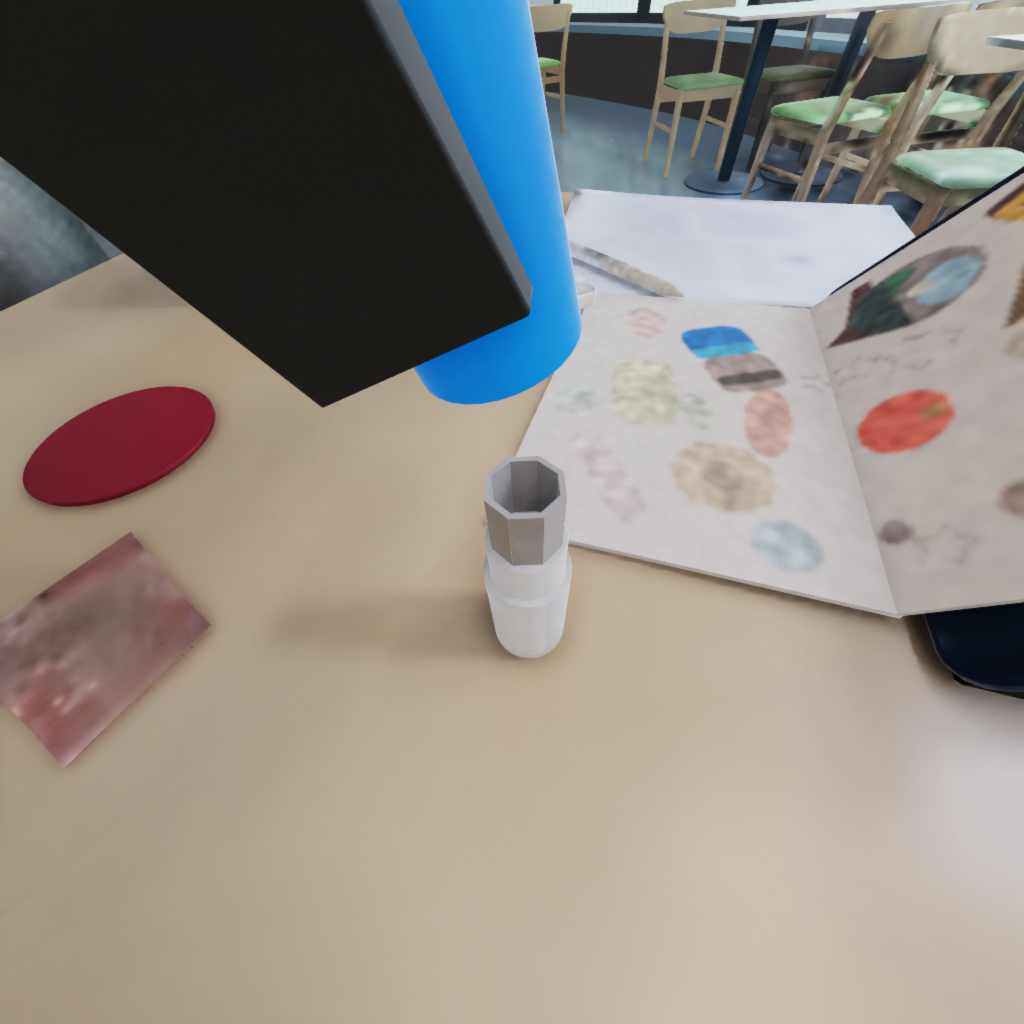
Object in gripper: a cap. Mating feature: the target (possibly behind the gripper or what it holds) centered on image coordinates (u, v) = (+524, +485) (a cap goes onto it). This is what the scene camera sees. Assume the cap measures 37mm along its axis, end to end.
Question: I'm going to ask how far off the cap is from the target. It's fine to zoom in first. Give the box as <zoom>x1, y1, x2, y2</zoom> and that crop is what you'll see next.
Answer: <zoom>300, 210, 750, 660</zoom>
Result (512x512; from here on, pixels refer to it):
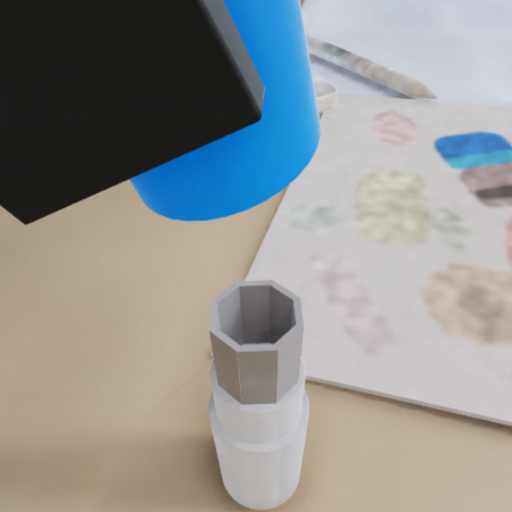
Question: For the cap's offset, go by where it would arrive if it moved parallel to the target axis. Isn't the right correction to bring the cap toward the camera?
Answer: No
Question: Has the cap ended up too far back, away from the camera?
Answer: No
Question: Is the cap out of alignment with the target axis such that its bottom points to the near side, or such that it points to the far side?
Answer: far side
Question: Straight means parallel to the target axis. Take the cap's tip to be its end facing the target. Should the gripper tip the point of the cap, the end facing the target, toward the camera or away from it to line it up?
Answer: Toward the camera
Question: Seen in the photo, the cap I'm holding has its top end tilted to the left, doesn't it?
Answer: Yes
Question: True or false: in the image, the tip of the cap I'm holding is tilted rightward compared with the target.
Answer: True
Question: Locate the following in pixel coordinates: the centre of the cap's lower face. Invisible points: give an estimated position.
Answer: (225, 153)
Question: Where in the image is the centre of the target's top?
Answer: (255, 313)
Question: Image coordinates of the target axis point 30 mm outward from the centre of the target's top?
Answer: (251, 172)
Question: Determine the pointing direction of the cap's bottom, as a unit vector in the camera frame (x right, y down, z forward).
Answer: [0.29, 0.53, 0.80]
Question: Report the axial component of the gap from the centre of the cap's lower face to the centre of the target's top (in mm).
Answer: 34.9 mm
